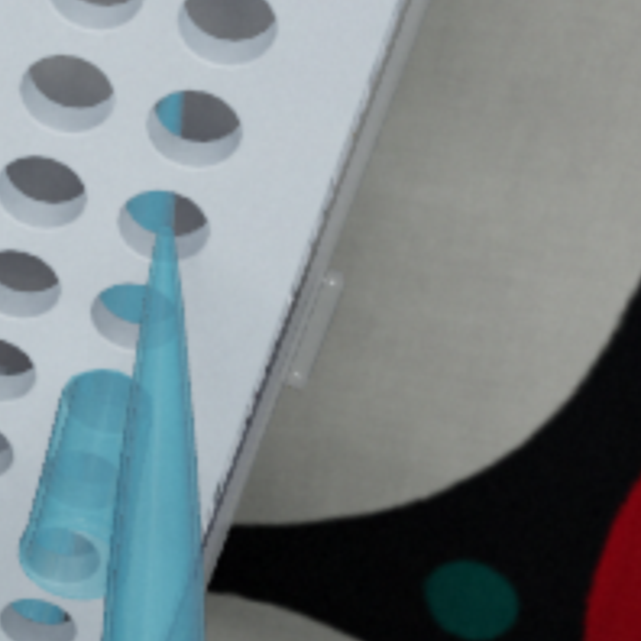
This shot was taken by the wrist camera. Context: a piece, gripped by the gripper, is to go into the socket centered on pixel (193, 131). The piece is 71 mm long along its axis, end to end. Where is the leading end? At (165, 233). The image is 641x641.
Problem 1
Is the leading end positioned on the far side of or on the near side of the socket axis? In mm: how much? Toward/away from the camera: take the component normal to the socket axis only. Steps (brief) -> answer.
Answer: Leading end at (165, 233), socket at (193, 131)
Gap along the axis ≈ 1.6 mm
Pushed straight in, it lands at (167, 221)
Its miss has a component of 93.4 px to the far side
Scale that way ≈ 9.7 px/mm
Offset = 93.4 / 9.7 = 9.6 mm
Answer: far side, 9.6 mm
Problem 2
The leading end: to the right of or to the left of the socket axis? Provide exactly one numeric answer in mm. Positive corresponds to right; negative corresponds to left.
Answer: -0.6
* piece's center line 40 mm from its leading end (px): (154, 603)
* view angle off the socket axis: 36°
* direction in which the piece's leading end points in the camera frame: [0.07, -0.57, 0.82]
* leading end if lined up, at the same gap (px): (191, 142)
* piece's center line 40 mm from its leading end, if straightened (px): (88, 599)
